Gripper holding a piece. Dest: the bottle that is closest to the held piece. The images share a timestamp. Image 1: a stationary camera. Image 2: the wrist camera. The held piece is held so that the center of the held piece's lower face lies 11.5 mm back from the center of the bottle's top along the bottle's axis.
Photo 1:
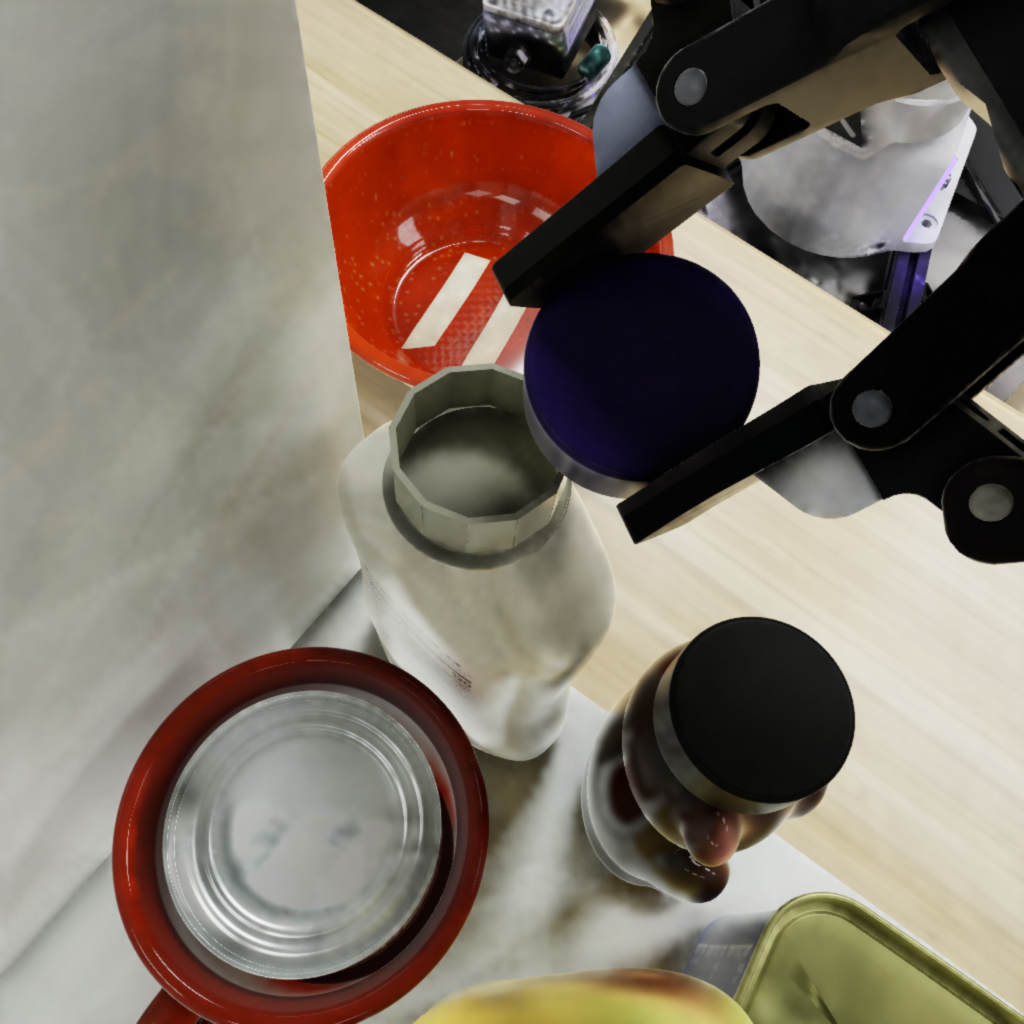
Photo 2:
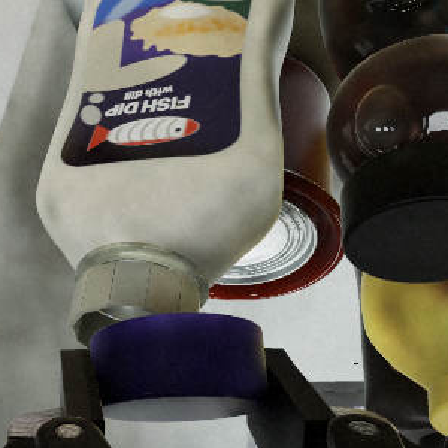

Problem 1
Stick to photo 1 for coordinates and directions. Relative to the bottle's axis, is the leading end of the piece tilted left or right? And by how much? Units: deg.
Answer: right, 2°

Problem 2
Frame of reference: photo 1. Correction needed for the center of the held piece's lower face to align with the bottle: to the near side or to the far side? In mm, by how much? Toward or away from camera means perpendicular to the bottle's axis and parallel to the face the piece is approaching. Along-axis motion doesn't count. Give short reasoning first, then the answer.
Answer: Photo 1: leading end at (633, 391), bottle at (481, 440)
Photo 2: leading end at (172, 336), bottle at (131, 338)
Let g be the gap along the axis, d the offset away from photo 1's camera, and s the offset to the right in photo 1
s ≈ 26.7 mm
In photo 1 it looks 11.2 mm out along the axis: 0.49 g + 0.86 d - 0.13 s = 11.2
In photo 2 it looks -2.1 mm out along the axis: 0.89 g - 0.3 d - 0.35 s = -2.1
Solving: g = 11.7 mm, d = 10.4 mm
Answer: near side, 10.4 mm

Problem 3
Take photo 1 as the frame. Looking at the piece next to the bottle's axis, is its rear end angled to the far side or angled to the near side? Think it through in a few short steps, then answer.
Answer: Leading end at (633, 391)
10 mm back along its center line: (638, 375)
If it were straight, that would be at (643, 361)
The difference has a component of 13.6 px to the near side
At about 4.65 px/mm, that's 13.6 / 4.65 = 2.9 mm
Its rear end leans asin(2.9 / 10) = 17° that way, so its leading end points to the far side
Answer: near side
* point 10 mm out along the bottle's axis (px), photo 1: (483, 413)
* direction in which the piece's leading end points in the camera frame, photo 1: [0.04, 0.15, 0.99]
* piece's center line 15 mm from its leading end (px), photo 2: (177, 399)
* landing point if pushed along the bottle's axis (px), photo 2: (177, 294)
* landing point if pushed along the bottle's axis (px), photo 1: (622, 422)

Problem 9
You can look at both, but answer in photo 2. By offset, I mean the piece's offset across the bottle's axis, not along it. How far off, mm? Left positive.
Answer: -10.4 mm

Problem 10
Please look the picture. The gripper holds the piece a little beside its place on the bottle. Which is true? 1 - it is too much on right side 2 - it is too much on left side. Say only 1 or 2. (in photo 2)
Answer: 1
